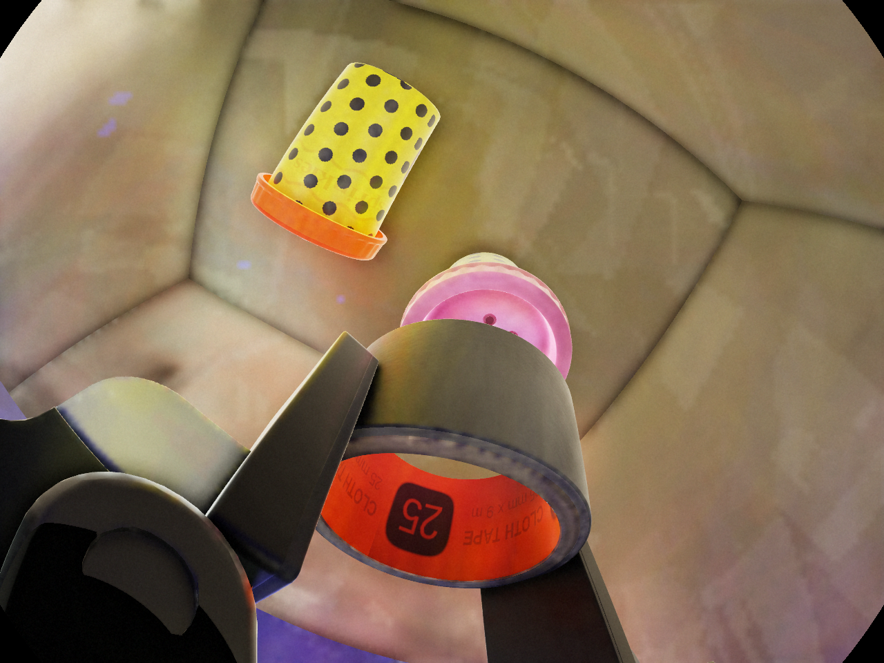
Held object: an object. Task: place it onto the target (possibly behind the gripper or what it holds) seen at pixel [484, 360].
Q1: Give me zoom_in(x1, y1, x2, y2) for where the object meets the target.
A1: zoom_in(300, 143, 820, 663)
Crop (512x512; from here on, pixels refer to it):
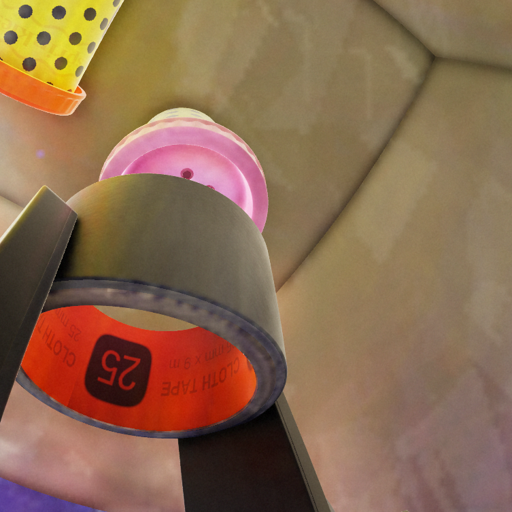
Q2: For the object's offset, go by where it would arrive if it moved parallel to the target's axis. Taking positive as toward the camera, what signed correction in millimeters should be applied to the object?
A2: -3 mm
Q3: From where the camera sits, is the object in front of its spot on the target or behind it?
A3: in front
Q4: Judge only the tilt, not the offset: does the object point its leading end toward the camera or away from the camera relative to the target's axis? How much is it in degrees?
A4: 4° toward
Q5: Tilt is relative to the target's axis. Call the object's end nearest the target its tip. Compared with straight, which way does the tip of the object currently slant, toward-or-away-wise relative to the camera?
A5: Toward the camera
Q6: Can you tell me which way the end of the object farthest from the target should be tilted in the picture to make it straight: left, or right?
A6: Right
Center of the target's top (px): (181, 214)
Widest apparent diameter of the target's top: 174 px
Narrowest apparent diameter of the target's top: 153 px
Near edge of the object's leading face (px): (157, 171)
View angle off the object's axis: 43°
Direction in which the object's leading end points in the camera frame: [0.17, -0.47, 0.87]
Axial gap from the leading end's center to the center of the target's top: 31 mm
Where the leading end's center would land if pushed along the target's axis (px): (162, 203)
